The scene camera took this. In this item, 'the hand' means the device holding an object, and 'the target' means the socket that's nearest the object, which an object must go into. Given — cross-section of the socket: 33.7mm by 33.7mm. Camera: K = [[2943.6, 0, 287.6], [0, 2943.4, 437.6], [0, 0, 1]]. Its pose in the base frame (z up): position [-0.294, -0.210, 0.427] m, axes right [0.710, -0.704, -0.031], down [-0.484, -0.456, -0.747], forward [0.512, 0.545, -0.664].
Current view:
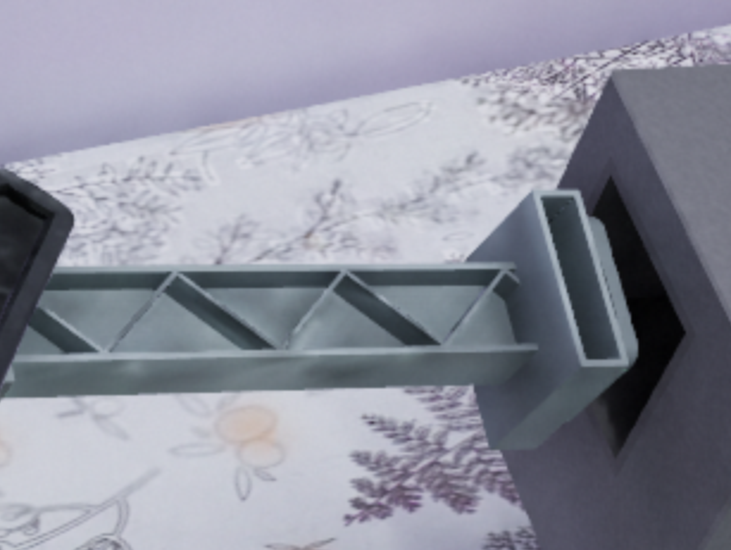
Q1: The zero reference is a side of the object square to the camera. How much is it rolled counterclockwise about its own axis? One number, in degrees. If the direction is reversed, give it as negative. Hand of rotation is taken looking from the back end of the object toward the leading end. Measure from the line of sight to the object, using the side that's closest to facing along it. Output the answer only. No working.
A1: 26
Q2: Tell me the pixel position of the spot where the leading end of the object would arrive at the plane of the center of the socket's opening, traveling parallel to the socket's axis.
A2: (613,317)
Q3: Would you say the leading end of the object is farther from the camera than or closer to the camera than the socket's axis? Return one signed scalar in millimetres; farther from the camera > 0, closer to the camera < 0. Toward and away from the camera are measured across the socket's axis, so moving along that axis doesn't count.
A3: -0.1
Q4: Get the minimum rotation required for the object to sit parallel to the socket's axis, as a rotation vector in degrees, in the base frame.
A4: [-3, -5, -2]
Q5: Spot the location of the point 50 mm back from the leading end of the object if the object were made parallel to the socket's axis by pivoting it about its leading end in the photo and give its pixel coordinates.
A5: (304,344)
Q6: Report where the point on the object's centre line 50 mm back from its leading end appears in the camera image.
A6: (314,325)
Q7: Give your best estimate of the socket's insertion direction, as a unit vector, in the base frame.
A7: [0.89, -0.40, -0.21]
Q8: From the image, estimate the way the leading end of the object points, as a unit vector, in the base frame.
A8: [0.88, -0.37, -0.30]
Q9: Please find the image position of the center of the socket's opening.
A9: (613,318)
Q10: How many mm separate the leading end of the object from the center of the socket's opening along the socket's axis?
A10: 5.8 mm
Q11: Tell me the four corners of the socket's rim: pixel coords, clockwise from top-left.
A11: (610,174), (685,332), (615,459), (546,305)
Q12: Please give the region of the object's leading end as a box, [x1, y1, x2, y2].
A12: [524, 209, 643, 428]
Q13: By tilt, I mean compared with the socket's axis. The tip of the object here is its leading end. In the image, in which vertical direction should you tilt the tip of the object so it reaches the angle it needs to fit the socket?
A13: Up
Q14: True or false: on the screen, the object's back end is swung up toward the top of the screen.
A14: True
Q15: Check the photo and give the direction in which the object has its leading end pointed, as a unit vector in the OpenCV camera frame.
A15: [0.89, -0.03, 0.45]
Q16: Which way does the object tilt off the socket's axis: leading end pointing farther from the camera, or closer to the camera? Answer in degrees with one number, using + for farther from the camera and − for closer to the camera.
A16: 5
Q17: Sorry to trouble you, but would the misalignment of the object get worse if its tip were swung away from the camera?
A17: Yes
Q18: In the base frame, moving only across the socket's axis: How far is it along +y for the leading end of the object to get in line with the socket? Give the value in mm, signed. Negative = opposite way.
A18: 0.0
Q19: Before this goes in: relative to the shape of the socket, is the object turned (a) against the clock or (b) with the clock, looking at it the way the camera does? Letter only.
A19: b
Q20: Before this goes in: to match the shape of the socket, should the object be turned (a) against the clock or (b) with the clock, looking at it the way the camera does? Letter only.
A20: a
